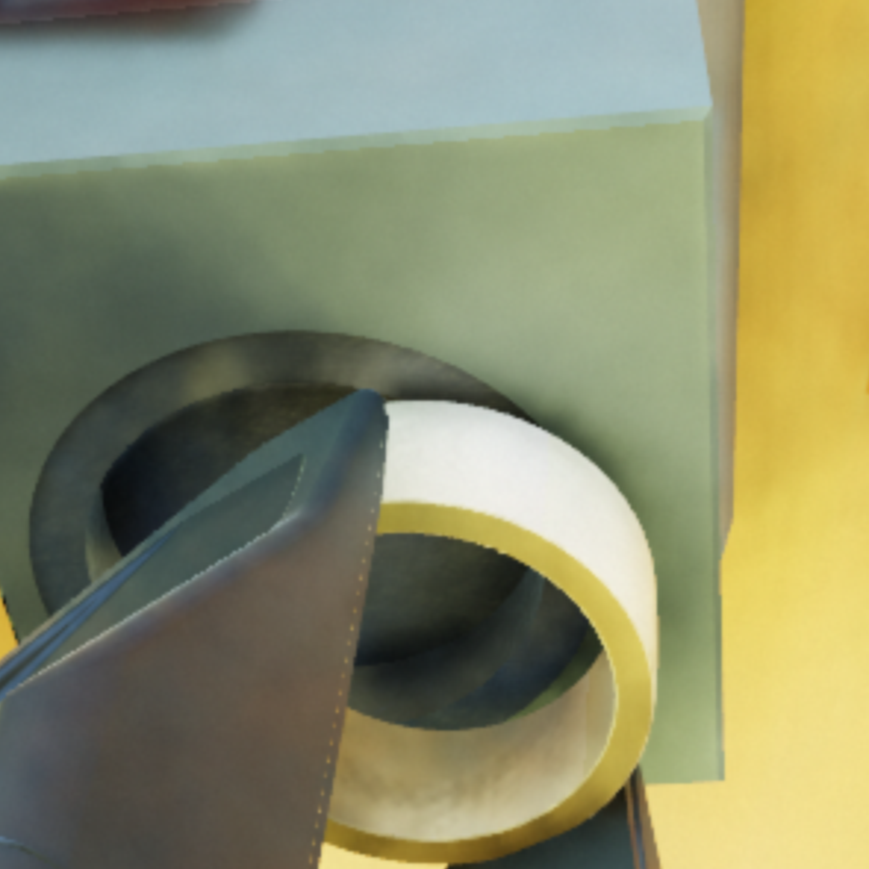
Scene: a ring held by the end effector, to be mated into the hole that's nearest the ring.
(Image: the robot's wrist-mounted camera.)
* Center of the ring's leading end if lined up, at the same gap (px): (312, 591)
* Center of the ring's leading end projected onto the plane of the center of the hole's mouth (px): (434, 567)
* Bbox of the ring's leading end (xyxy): [215, 398, 655, 756]
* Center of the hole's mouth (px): (315, 570)
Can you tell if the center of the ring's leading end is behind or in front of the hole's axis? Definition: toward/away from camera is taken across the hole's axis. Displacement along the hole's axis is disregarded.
In front
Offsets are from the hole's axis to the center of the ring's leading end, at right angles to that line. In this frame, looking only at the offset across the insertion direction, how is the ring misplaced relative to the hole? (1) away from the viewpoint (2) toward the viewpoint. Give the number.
2
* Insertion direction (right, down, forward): [0.03, -0.67, 0.74]
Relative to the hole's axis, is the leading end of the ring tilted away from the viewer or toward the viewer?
Away
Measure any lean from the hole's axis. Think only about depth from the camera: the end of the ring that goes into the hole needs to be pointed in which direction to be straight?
Toward the camera
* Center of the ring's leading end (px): (433, 589)
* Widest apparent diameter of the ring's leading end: 443 px
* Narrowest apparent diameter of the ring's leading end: 353 px
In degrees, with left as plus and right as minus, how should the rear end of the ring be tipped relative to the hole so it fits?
-3.7°
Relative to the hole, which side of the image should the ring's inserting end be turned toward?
Left
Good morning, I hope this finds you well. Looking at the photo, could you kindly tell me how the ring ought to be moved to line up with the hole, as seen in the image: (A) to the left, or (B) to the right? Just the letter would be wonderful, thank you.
A
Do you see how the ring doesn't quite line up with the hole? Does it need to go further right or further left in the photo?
It needs to go further left.
